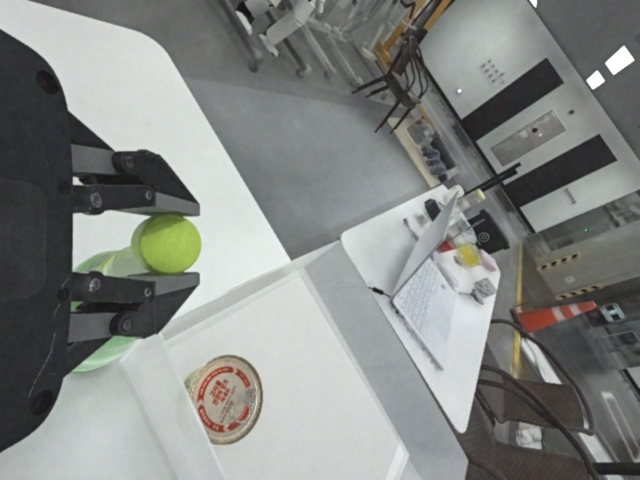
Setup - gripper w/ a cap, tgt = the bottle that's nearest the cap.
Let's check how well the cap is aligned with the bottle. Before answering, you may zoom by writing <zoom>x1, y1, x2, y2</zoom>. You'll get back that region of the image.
<zoom>70, 200, 190, 320</zoom>
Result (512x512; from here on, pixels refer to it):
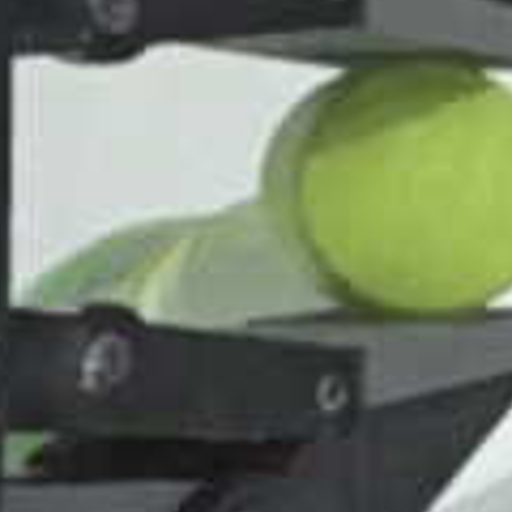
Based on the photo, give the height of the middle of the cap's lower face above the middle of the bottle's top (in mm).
27
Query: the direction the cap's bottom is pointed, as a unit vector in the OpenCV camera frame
[-0.74, 0.01, 0.68]
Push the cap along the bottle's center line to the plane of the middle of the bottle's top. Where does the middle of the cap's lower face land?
(328, 278)
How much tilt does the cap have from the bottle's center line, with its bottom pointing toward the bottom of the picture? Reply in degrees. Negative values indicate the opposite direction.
-23
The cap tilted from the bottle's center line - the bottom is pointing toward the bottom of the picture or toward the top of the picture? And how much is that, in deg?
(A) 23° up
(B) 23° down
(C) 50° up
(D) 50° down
A
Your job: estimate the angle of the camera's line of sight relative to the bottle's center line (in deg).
28
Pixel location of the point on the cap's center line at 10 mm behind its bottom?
(433, 189)
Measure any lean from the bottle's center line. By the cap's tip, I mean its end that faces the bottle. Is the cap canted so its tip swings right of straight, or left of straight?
Left
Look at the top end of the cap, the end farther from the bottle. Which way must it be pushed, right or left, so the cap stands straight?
Left
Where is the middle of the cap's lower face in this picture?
(400, 189)
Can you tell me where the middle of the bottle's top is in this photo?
(297, 281)
